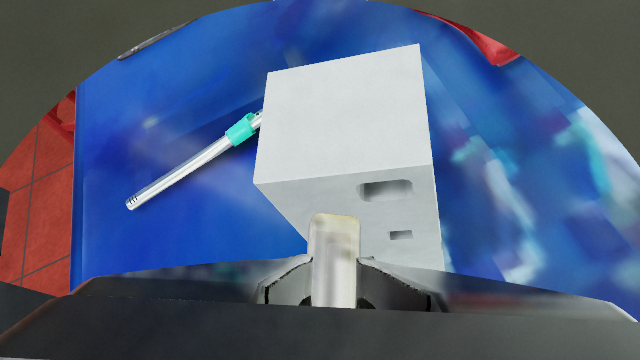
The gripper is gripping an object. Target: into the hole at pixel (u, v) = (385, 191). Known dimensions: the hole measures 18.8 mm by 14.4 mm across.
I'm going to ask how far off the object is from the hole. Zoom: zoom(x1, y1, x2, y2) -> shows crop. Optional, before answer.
zoom(180, 80, 450, 350)
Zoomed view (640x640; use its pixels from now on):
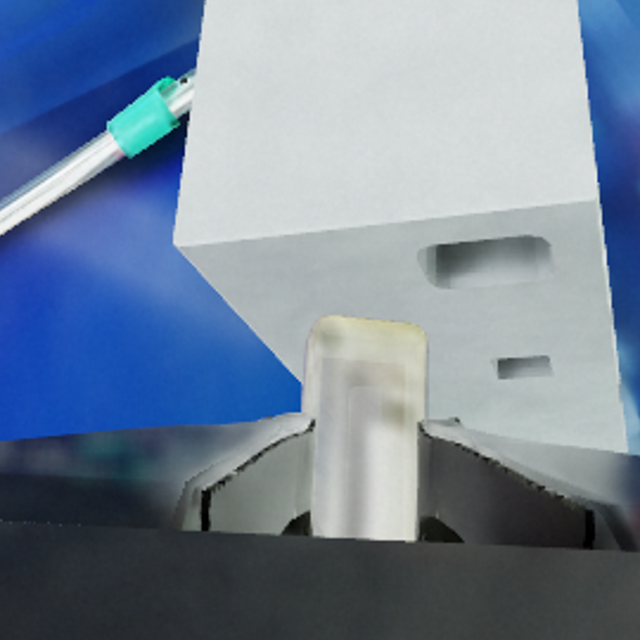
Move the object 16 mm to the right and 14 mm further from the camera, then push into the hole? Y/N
No. Tilt the object's rear end 4 deg nearer to the camera, pivoting on its leading end. Roll it 26 deg anticlockwise, as seen from its rear end. Then make that move, and slide it straight in.
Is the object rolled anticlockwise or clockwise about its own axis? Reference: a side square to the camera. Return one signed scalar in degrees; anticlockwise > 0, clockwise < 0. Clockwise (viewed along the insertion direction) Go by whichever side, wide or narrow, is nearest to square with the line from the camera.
-10
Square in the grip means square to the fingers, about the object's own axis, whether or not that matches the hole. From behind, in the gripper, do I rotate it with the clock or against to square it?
against
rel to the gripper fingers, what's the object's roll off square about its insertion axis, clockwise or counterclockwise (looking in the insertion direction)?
clockwise
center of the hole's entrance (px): (486, 263)
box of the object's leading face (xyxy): [305, 307, 430, 343]
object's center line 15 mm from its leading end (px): (362, 446)
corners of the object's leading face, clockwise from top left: (315, 307), (430, 319), (412, 343), (305, 333)
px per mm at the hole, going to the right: 7.0
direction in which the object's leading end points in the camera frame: [0.05, -0.91, 0.42]
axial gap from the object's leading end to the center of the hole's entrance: 16 mm
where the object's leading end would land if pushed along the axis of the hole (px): (368, 216)
